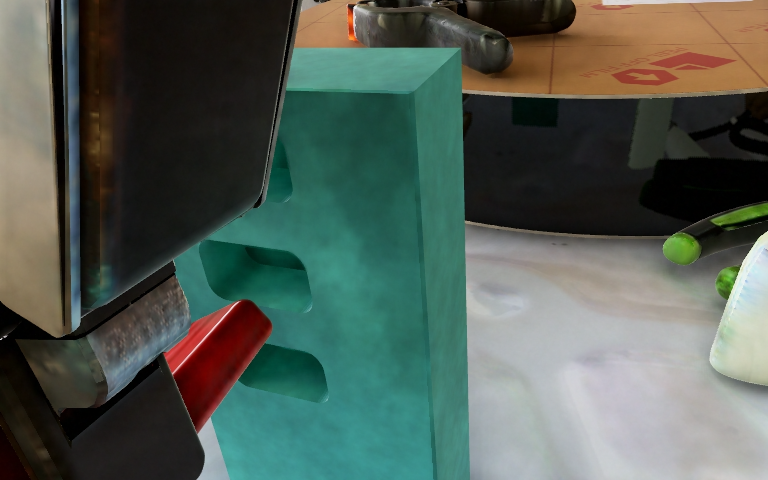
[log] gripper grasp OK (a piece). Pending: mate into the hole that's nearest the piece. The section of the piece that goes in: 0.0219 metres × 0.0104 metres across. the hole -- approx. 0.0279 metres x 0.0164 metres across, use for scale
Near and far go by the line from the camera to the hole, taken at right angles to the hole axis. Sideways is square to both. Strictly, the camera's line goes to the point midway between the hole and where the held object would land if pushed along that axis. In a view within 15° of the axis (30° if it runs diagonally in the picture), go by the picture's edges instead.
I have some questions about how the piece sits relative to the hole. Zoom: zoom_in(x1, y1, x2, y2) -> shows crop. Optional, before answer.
zoom_in(130, 160, 410, 440)
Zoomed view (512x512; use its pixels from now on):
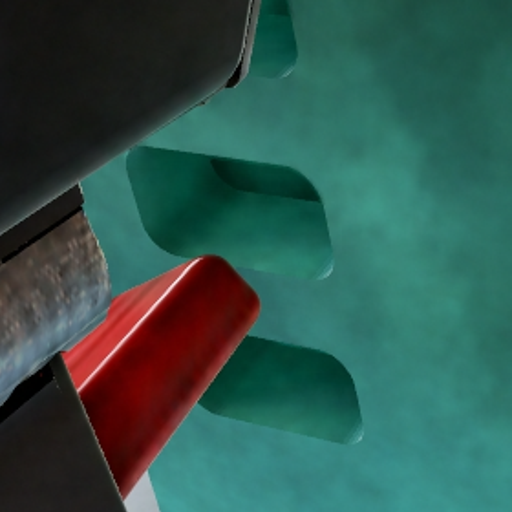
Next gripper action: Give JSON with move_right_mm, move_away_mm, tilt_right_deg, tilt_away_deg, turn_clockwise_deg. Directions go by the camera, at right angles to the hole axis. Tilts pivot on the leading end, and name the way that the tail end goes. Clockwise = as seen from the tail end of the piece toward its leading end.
{"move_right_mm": -3.8, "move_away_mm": -1.7, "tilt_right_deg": -4, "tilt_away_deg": -1, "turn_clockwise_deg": 32}
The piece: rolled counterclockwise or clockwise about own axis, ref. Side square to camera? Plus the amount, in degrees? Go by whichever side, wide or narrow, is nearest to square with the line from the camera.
17 deg clockwise
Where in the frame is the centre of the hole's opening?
(227, 213)
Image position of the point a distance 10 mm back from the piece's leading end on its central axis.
(144, 356)
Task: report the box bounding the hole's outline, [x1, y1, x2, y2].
[119, 142, 338, 284]
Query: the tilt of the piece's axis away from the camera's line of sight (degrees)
54
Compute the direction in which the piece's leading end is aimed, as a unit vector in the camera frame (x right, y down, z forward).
[0.33, -0.55, 0.77]
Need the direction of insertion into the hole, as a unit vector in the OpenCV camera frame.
[0.36, -0.49, 0.79]
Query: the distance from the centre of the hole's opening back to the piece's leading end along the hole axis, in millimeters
11.5
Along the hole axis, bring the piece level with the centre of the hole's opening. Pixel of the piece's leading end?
(243, 240)
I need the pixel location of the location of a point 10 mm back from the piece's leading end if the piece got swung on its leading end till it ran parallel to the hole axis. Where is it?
(141, 351)
